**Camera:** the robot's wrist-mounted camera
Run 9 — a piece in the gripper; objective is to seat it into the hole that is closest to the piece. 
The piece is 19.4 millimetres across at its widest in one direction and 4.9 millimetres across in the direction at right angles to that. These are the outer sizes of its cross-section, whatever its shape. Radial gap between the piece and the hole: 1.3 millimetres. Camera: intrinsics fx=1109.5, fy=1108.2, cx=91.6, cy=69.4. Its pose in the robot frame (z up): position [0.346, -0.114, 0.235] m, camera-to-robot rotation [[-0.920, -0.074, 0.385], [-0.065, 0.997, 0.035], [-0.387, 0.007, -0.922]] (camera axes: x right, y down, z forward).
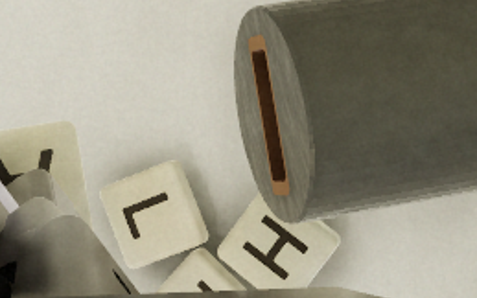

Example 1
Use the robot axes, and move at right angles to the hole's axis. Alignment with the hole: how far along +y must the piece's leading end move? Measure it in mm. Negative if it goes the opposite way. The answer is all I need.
-4.5

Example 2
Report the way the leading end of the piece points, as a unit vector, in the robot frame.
[-0.68, -0.17, -0.72]

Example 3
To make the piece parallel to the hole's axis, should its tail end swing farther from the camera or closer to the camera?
Farther

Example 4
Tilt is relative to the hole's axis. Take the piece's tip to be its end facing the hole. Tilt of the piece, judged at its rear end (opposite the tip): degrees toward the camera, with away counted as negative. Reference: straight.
14.0°

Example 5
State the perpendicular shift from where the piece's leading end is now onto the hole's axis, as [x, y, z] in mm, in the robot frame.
[5.0, -4.5, -6.1]

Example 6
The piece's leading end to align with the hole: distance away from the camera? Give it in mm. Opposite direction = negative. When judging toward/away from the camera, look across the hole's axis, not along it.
7.0

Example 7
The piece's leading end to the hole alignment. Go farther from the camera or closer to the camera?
Farther

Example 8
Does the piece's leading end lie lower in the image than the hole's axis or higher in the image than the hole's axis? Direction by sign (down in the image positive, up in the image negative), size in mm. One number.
5.7

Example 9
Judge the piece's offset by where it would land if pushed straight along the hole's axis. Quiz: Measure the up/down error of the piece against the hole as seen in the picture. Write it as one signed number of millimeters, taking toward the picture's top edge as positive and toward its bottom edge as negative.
-5.7 mm

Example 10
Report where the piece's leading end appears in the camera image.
[81, 182]

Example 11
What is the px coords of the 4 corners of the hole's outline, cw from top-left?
[251, 51], [264, 47], [287, 182], [272, 181]

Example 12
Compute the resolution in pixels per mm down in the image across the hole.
6.1

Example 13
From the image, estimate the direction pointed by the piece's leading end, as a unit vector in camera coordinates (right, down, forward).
[0.91, -0.12, 0.39]

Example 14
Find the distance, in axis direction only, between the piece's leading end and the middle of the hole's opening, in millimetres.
33.3

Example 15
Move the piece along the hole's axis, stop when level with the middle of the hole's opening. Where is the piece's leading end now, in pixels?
[288, 148]
